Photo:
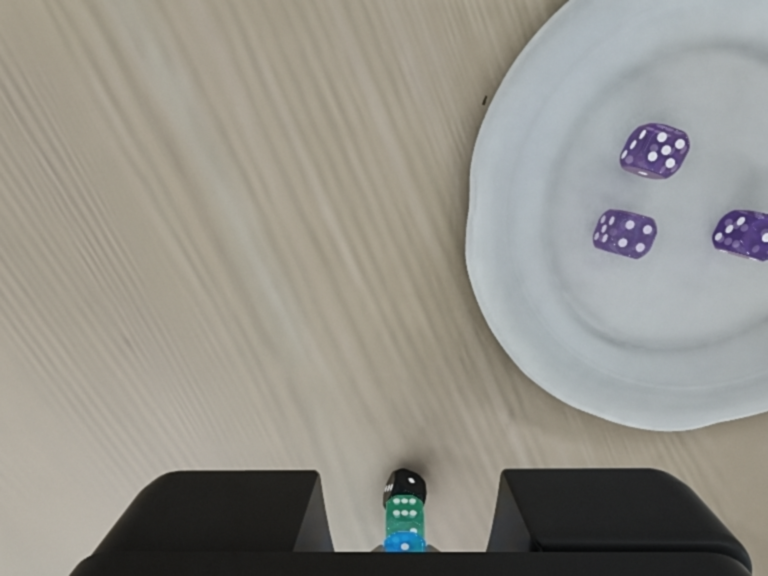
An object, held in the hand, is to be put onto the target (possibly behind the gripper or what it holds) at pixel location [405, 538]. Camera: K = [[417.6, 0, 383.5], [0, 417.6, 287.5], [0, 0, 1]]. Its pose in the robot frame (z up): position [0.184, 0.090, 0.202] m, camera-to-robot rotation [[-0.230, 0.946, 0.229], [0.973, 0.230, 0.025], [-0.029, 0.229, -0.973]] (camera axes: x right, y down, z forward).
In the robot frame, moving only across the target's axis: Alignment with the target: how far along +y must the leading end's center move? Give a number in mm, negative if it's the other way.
0.7
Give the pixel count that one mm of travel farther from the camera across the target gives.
2.4
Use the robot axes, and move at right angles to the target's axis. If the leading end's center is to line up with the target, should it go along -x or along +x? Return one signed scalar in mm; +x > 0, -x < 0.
1.6
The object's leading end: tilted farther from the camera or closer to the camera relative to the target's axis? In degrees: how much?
0°
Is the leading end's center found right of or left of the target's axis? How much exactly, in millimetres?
Left, 0.3 mm
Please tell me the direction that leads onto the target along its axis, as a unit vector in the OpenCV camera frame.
[0.03, -0.23, 0.97]
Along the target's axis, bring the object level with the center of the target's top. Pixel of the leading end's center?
(404, 534)
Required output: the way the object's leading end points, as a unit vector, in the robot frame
[0.01, 0.00, -1.00]
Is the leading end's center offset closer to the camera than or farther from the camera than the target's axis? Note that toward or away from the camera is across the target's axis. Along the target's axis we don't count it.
Closer
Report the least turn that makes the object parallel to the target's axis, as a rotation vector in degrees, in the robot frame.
[0, 0, 0]
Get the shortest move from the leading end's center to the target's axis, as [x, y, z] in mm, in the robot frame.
[1.6, 0.7, 0.0]
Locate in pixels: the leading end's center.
(404, 546)
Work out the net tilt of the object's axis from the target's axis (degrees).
0°
